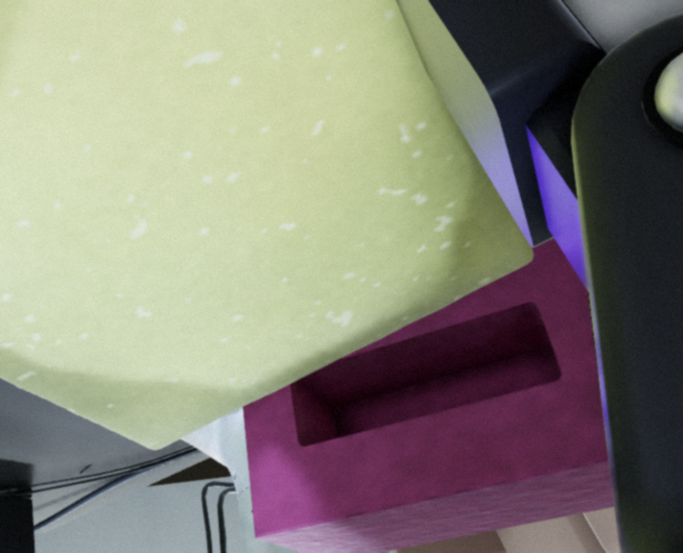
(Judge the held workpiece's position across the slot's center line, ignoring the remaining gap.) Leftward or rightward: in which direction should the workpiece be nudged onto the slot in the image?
Leftward

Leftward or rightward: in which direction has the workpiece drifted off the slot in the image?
Rightward

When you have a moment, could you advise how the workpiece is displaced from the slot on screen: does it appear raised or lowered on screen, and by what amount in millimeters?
Lowered, 15.2 mm

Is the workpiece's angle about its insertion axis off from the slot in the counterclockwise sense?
Yes.
